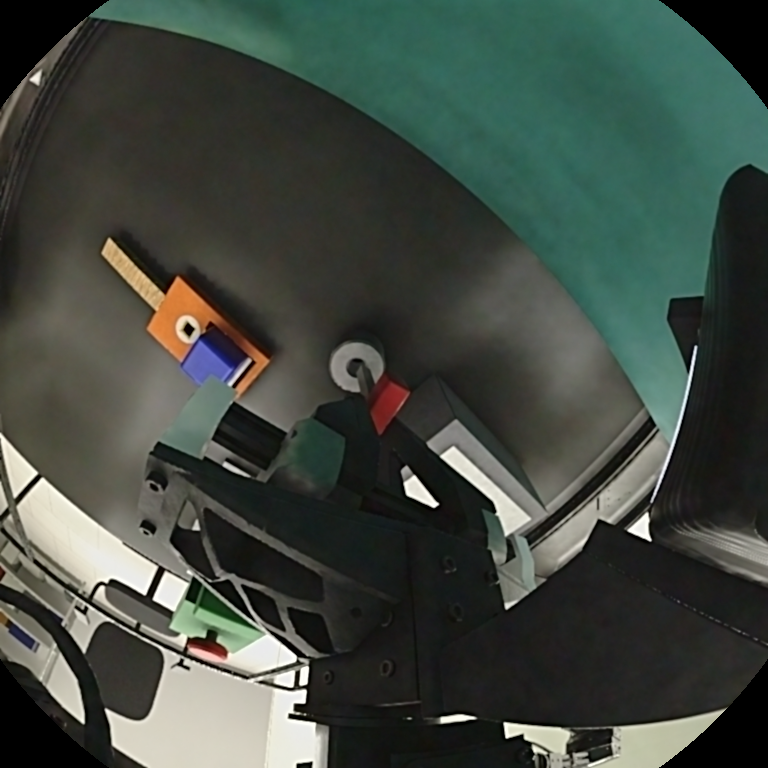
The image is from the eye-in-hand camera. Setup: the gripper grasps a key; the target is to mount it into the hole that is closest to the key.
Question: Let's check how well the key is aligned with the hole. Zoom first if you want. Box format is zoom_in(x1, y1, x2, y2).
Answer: zoom_in(300, 310, 400, 410)
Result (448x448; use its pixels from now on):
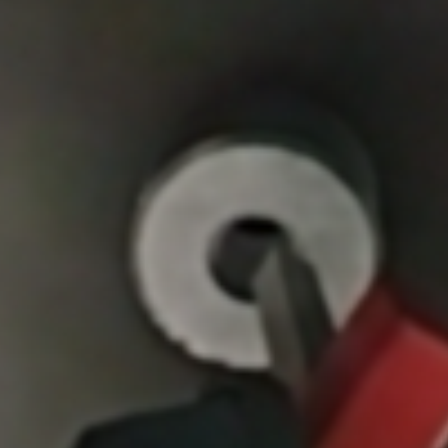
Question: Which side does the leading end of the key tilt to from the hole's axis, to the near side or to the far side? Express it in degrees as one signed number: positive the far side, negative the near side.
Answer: 3
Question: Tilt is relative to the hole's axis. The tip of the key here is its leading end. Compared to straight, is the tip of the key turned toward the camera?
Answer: No
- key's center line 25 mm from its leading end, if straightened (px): (280, 340)
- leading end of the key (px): (283, 274)
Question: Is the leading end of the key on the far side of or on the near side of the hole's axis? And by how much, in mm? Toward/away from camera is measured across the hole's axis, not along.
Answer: near side, 3.8 mm
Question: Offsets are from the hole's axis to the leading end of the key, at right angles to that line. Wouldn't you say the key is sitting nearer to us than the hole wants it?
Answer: Yes
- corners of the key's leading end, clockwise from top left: (274, 242), (317, 265), (291, 305), (249, 283)
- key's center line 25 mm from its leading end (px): (299, 334)
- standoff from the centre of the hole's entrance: 15.7 mm
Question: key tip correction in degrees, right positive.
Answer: 6
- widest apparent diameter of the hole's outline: 95 px
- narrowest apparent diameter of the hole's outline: 88 px
